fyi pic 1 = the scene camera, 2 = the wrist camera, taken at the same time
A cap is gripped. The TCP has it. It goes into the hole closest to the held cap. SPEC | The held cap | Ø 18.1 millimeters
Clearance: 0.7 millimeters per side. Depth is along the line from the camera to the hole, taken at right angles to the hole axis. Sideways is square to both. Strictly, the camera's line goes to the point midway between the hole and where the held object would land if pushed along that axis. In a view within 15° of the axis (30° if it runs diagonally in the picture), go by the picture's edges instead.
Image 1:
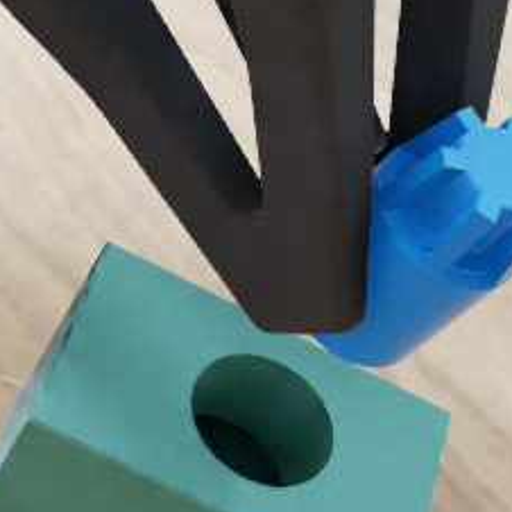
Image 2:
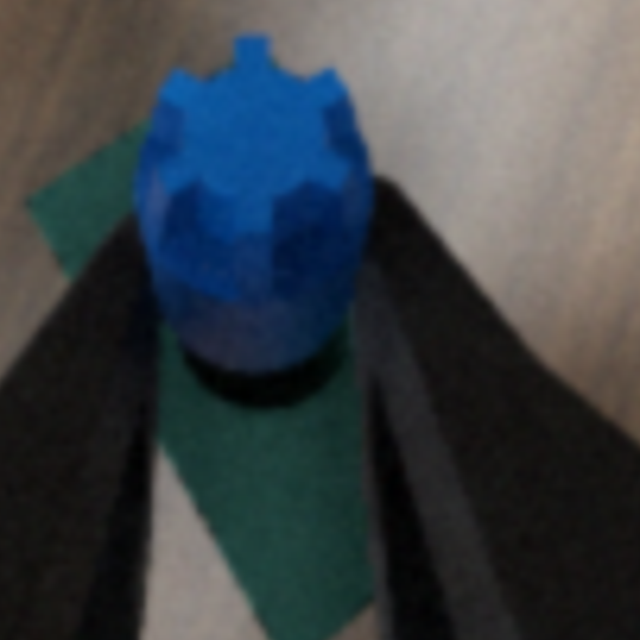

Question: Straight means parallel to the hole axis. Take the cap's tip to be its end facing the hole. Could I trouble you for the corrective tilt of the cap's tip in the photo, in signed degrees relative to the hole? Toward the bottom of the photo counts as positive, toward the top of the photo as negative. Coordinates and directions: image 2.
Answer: -8°
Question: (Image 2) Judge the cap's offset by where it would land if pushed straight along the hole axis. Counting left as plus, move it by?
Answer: -1 mm
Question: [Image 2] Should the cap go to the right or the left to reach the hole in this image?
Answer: The right
